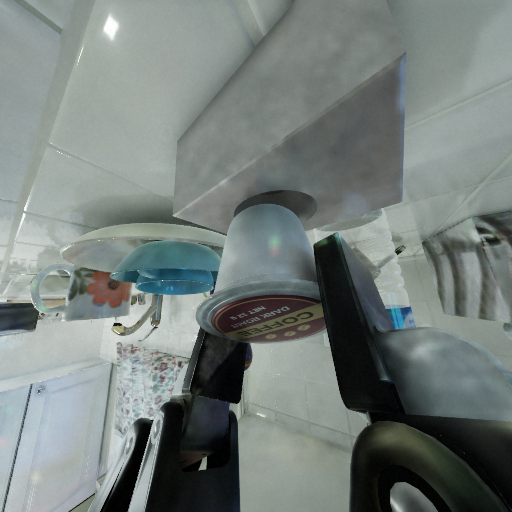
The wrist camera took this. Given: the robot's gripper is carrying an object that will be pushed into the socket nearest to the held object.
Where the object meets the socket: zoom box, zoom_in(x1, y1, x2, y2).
zoom_in(190, 140, 410, 360)
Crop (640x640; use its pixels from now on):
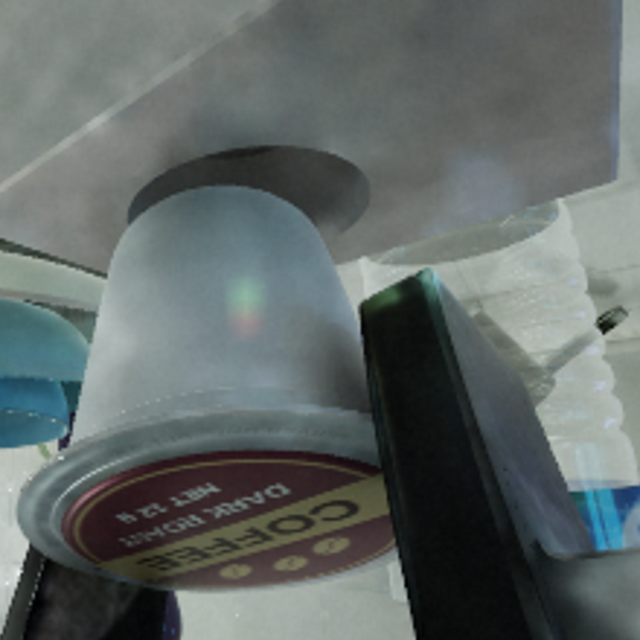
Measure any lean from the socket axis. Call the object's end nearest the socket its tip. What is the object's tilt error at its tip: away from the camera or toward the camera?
The tip is off by 27° away from the camera.
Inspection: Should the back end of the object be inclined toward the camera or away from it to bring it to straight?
The back end should be inclined 27° away from the camera.
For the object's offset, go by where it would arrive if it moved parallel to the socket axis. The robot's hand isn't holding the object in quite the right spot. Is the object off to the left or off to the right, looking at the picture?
It's off to the left.
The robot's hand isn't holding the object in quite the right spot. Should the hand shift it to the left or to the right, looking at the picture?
It should shift it to the right.
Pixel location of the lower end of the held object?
(218, 274)
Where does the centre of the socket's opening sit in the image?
(246, 219)
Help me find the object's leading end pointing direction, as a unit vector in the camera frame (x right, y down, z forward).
[-0.02, -0.75, 0.66]
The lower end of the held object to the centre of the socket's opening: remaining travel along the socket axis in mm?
8.7 mm
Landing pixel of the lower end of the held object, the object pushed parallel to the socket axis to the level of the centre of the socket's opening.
(214, 230)
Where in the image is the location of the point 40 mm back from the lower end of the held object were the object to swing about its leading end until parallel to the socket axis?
(236, 512)
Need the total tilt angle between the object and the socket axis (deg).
27°
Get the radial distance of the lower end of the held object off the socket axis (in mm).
6.5 mm
